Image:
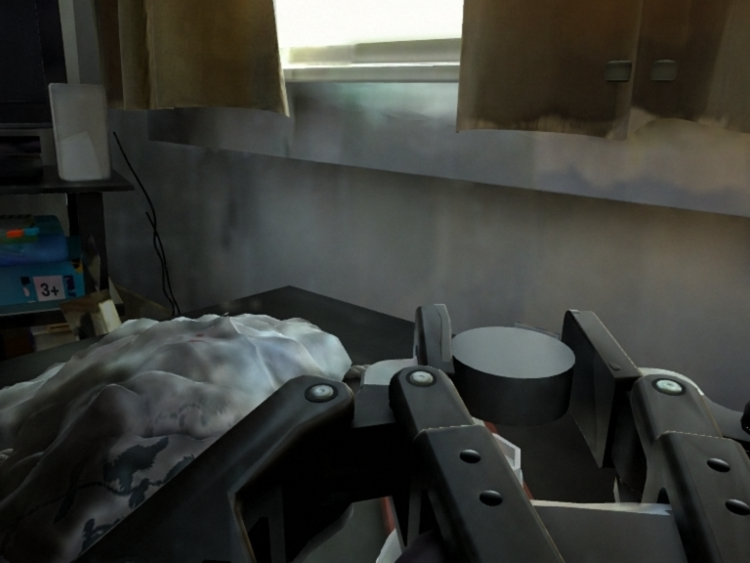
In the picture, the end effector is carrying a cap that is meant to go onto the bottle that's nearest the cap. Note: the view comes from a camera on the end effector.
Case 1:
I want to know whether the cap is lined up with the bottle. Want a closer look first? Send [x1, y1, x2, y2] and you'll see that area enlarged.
[400, 310, 650, 560]
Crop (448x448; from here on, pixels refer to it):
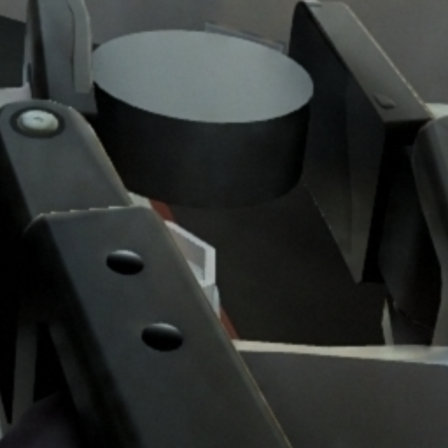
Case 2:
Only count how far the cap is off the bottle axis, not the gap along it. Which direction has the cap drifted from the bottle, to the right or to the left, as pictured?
It has drifted to the right.
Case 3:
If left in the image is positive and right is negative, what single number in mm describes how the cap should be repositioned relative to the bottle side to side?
+6.3 mm
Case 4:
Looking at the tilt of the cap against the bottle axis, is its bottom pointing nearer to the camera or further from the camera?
further
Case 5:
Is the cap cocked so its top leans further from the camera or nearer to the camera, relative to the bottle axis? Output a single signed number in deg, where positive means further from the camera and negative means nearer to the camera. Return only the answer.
-2.5
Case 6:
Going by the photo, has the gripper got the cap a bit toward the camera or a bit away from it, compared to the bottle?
A bit toward the camera, 6.6 mm.
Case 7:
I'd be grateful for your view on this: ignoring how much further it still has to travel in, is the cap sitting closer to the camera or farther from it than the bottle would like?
closer
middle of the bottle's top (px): [136, 254]
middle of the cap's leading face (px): [190, 152]
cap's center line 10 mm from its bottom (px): [197, 85]
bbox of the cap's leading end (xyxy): [82, 104, 302, 209]
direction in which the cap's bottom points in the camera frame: [-0.02, 0.95, 0.32]
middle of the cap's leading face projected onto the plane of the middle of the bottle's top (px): [178, 284]
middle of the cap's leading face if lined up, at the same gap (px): [146, 127]
